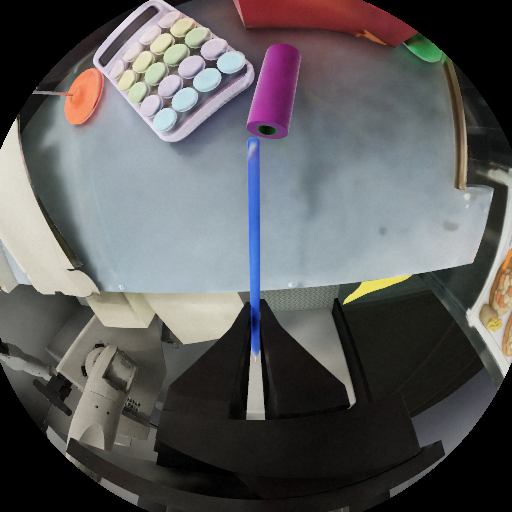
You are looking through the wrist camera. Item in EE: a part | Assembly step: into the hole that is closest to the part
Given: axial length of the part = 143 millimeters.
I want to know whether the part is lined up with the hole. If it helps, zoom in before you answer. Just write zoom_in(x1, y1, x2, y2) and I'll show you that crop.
zoom_in(220, 80, 350, 210)
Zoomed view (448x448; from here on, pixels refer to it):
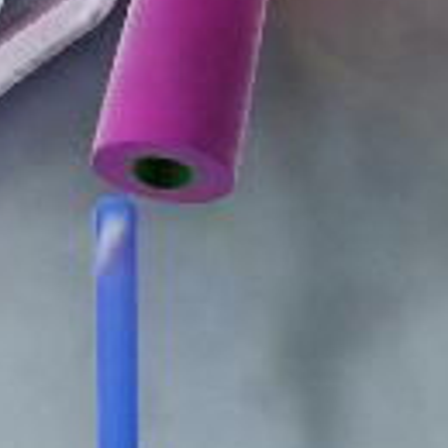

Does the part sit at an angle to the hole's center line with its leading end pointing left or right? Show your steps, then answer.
Leading end at (115, 197)
20 mm back along its center line: (117, 337)
If it were straight, that would be at (87, 332)
The difference has a component of 29.7 px right
At about 7.46 px/mm, that's 29.7 / 7.46 = 4.0 mm
Its tail end leans asin(4.0 / 20) = 12° that way, so its leading end points left
Final answer: left

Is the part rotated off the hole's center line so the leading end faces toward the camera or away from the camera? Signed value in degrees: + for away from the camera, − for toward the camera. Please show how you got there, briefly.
If it were straight, the part would be seen about 67° from end-on
It's seen about 75° from end-on
Its tail end leans 75 - 67 = 8° away from the camera, so its leading end points toward the camera
Final answer: -8
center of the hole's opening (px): (162, 174)
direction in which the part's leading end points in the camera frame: [-0.01, -0.94, -0.35]
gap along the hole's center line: 6.7 mm
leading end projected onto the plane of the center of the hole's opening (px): (124, 157)
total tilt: 14 deg
